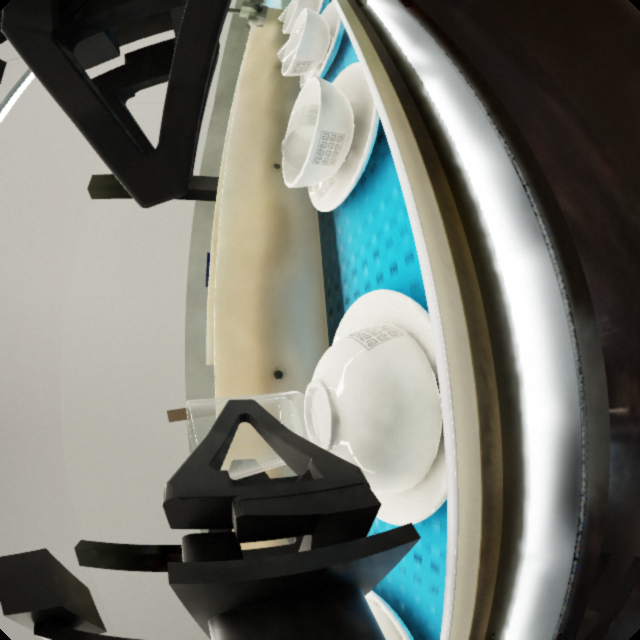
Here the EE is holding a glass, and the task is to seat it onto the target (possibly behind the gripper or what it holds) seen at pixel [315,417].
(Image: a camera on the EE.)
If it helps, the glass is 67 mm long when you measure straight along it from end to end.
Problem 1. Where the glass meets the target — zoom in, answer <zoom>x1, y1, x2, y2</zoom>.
<zoom>190, 300, 400, 510</zoom>
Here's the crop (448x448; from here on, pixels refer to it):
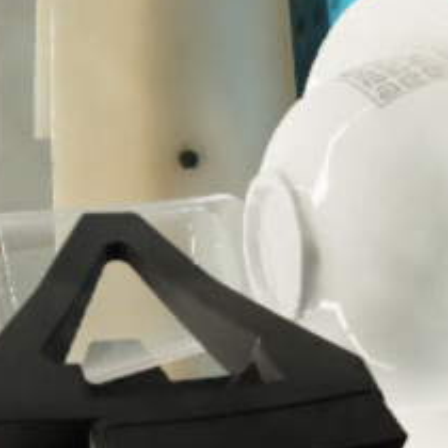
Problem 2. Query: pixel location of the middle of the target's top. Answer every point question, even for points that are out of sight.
x=268, y=249
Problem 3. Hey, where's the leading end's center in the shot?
x=244, y=262
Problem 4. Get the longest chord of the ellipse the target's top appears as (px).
157 px
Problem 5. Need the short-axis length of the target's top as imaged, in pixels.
56 px
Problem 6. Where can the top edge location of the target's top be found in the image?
x=259, y=170
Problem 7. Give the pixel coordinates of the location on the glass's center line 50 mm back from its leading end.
x=71, y=297
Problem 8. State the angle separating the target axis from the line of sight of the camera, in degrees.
70°
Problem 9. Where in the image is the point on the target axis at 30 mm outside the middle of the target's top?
x=164, y=259
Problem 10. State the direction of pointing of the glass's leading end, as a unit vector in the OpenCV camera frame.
[0.86, -0.06, 0.50]
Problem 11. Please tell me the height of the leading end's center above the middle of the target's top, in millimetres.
6.9 mm
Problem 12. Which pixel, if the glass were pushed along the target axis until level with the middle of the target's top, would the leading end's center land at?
x=267, y=259
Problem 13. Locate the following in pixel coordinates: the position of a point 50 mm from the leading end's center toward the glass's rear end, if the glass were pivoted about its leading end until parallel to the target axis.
x=66, y=275
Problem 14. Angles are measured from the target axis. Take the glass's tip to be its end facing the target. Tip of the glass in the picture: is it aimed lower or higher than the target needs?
higher
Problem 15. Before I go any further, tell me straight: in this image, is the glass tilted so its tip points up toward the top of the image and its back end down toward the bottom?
Yes
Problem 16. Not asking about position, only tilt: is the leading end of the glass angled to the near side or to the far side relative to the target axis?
far side
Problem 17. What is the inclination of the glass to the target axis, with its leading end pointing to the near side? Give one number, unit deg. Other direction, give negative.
-7
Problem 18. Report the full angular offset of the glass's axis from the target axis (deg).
9°
